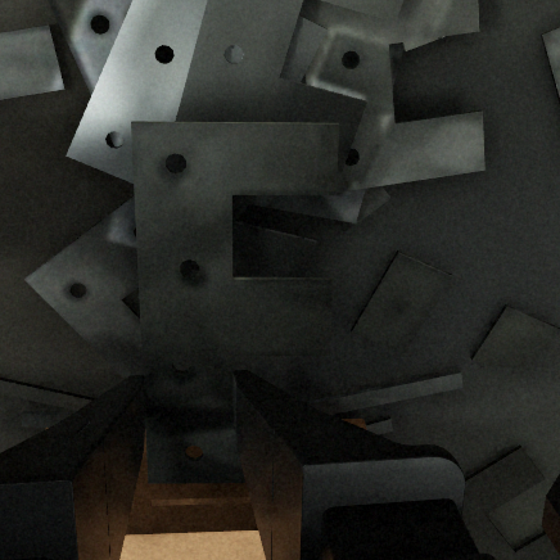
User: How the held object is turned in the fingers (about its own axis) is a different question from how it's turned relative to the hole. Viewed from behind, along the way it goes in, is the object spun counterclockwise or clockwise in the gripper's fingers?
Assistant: clockwise
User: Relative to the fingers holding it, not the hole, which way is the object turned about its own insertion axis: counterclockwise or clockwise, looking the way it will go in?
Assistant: Clockwise
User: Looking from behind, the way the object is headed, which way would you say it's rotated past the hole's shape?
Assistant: Clockwise.
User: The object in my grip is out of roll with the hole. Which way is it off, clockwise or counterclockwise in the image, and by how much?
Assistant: Clockwise, by 3°.
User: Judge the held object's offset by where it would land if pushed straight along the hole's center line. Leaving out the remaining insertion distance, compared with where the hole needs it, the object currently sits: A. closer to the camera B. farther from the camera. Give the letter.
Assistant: A
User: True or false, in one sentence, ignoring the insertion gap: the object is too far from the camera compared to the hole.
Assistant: False, it is not too far from the camera.
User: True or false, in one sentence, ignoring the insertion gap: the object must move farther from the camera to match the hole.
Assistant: True, it must move farther from the camera.
